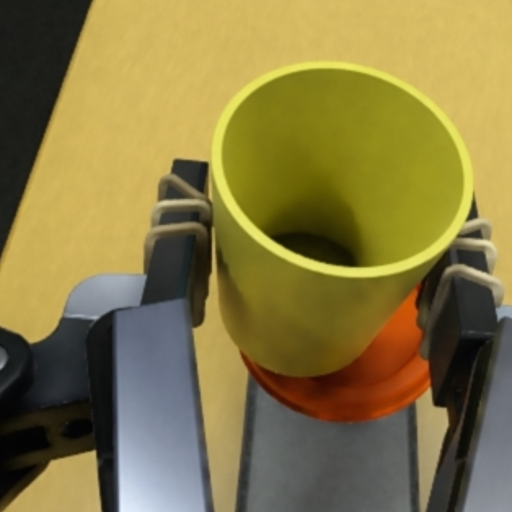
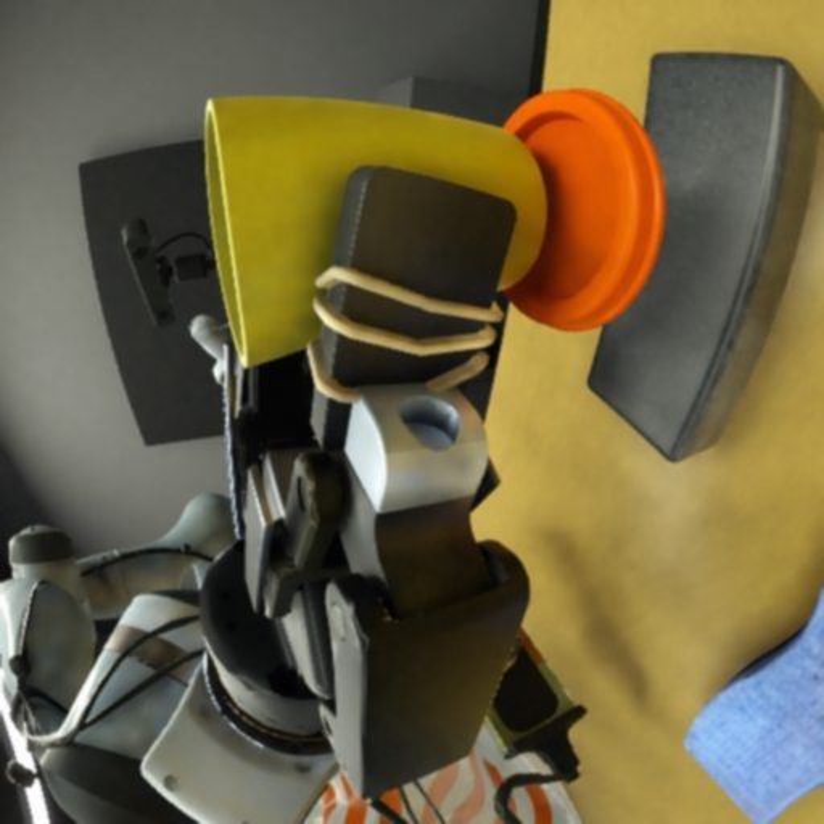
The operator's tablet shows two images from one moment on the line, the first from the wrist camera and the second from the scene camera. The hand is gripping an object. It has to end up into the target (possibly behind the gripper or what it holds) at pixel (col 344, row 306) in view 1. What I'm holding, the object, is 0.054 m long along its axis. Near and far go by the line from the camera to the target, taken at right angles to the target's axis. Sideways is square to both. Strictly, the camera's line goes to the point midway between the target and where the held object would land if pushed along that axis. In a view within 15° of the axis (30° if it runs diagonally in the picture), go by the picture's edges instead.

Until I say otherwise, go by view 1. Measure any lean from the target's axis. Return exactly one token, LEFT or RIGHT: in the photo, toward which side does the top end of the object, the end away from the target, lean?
RIGHT

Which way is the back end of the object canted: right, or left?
It's canted right.

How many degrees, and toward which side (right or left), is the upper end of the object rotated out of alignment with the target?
10° to the right

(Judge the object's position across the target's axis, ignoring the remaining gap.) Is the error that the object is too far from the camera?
No

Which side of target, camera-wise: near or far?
Near.

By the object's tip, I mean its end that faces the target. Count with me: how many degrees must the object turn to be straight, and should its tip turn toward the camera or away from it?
2 degrees, toward the camera.

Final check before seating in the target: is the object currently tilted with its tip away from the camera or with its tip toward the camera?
It is tilted with its tip 2° away from the camera.

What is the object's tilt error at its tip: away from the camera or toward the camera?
The tip is off by 2° away from the camera.

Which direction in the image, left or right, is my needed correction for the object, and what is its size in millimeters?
Right, 10 mm
